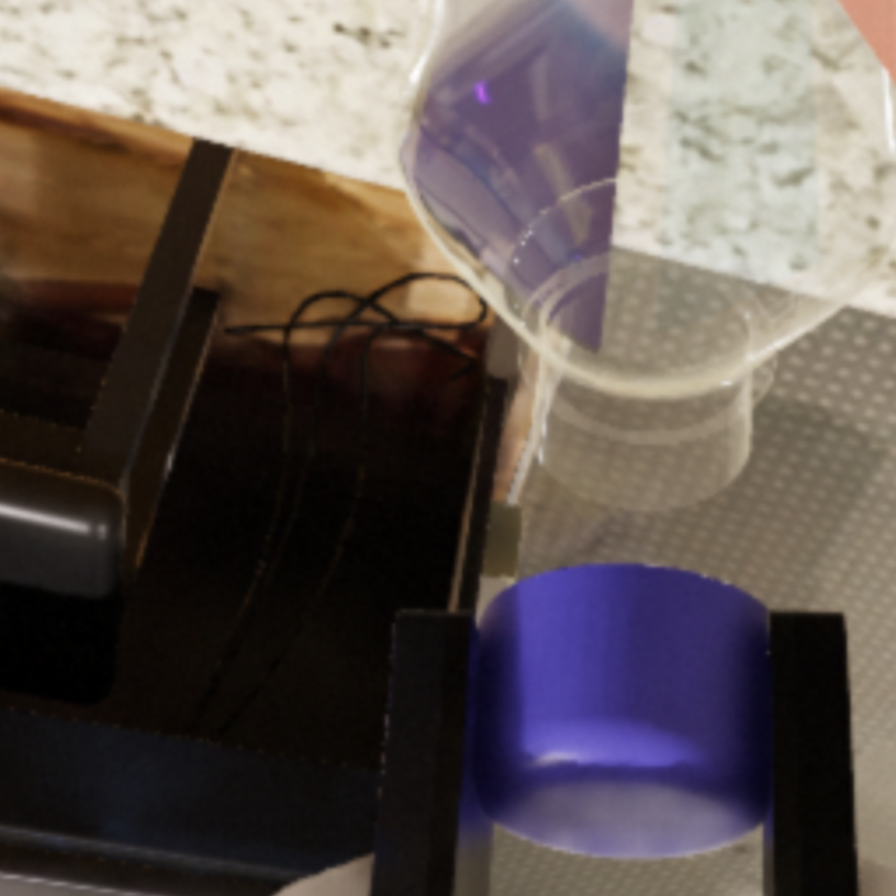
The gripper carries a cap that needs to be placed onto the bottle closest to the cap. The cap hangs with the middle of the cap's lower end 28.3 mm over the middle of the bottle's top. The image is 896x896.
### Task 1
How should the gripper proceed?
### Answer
Tilt the cap's rear end 8° towards the camera, pivoting on its leading end. Shift the cap 1.9 mm away from the camera. Then slide it straight on.
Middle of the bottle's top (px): (640, 442)
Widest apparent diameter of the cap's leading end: 303 px
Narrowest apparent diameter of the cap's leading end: 136 px
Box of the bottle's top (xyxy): [530, 363, 750, 511]
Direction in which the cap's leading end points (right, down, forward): [0.04, -0.88, 0.48]
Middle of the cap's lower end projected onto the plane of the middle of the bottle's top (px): (643, 431)
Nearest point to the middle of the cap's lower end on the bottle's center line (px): (628, 645)
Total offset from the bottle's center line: 1.9 mm
